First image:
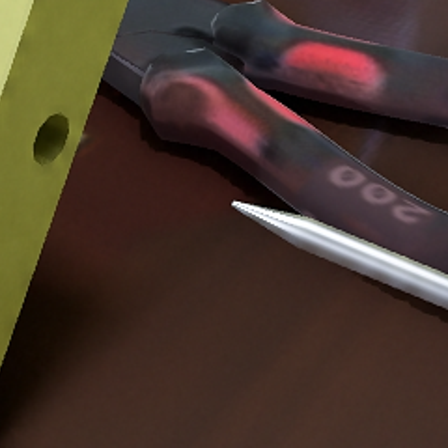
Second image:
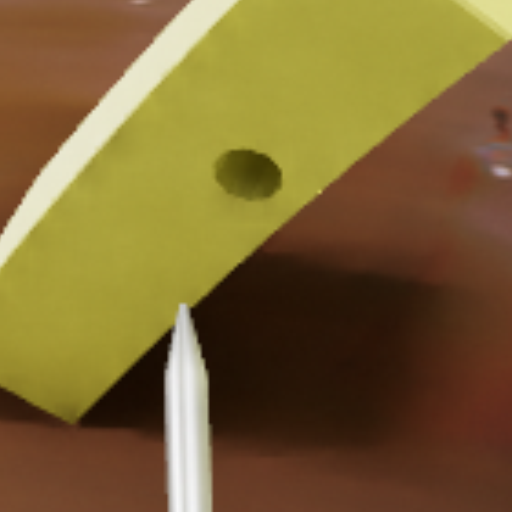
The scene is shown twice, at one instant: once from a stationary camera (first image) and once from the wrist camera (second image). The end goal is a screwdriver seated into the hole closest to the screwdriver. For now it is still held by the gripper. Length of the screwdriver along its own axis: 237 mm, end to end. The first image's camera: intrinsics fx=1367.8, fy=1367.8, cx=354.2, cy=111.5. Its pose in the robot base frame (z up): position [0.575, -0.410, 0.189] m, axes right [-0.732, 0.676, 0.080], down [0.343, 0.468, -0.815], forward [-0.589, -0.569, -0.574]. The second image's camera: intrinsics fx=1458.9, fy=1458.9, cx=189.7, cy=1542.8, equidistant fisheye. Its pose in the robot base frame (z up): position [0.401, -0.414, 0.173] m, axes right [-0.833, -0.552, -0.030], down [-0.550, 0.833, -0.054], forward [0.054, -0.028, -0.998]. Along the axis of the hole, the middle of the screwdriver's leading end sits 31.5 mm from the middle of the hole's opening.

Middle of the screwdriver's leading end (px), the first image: (232, 203)
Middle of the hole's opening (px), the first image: (51, 139)
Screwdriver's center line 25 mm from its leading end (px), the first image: (396, 271)
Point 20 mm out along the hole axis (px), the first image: (162, 186)
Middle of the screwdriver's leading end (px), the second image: (183, 305)
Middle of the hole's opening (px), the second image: (247, 174)
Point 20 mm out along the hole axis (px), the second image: (205, 259)
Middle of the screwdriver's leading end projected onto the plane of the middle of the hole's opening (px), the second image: (252, 165)
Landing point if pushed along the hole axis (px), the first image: (53, 128)
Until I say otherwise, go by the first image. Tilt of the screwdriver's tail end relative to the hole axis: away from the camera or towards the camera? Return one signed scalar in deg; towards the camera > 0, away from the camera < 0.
-21
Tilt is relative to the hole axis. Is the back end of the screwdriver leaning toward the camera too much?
No
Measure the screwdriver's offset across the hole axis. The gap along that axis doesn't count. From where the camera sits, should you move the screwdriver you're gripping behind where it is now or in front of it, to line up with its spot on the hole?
Behind
